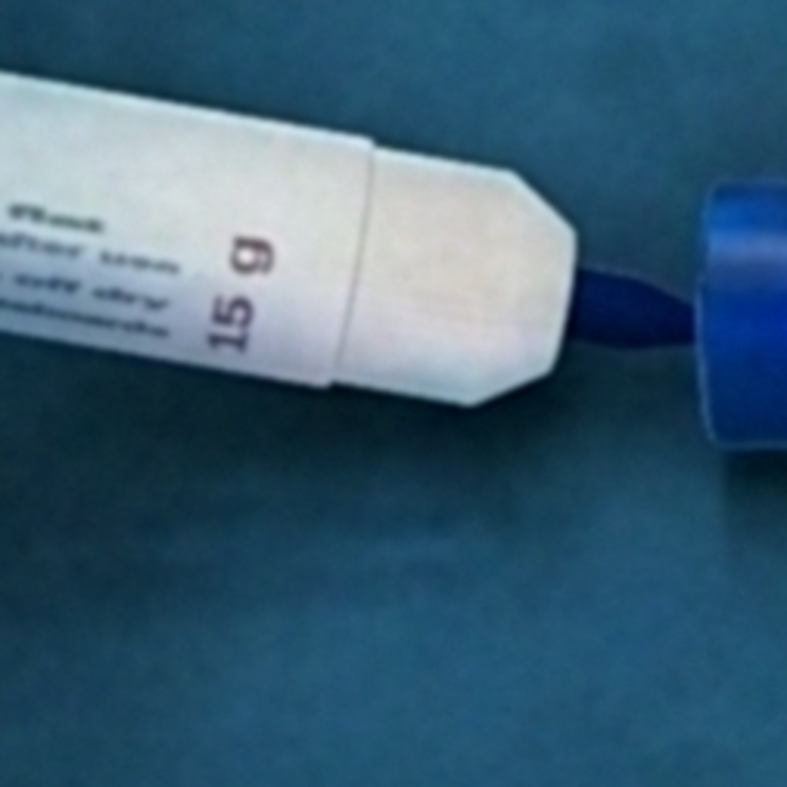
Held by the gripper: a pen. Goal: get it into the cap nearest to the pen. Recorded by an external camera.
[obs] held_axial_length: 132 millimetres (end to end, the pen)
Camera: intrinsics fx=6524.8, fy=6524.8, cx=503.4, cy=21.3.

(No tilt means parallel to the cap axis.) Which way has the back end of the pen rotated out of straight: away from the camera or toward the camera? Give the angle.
Toward the camera, 16°

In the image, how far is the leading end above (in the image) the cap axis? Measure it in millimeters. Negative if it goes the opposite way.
-1

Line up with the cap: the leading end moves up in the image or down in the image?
up

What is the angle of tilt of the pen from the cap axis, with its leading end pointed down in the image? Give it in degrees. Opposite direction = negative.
+10

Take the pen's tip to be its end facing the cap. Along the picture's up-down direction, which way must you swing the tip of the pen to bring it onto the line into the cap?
Upward

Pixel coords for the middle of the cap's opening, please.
(716, 314)

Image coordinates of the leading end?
(700, 326)

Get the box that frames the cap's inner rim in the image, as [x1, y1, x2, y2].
[698, 193, 733, 435]

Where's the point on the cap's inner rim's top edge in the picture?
(715, 191)

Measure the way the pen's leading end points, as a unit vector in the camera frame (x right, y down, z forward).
[0.98, 0.18, 0.09]

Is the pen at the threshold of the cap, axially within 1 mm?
yes

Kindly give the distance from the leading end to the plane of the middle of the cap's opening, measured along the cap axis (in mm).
1

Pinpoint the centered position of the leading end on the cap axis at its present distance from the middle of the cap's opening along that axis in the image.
(701, 314)

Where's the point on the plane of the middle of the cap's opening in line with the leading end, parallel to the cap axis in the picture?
(715, 326)
